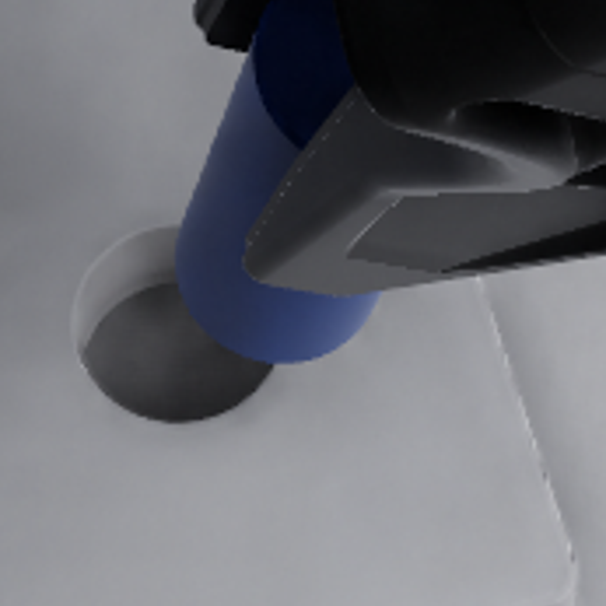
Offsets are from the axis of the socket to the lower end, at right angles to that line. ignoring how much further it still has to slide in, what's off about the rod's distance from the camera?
it's too close

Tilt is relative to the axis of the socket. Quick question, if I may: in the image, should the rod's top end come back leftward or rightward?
It should come back 7° leftward.

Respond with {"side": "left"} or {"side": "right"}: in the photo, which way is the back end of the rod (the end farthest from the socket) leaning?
{"side": "right"}

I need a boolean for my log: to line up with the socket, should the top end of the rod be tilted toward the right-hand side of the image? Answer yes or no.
no

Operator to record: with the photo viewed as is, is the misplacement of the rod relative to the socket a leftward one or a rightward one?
Rightward

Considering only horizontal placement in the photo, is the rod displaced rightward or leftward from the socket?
It's displaced rightward.

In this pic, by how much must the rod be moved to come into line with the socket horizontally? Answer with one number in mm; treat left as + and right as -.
+8 mm
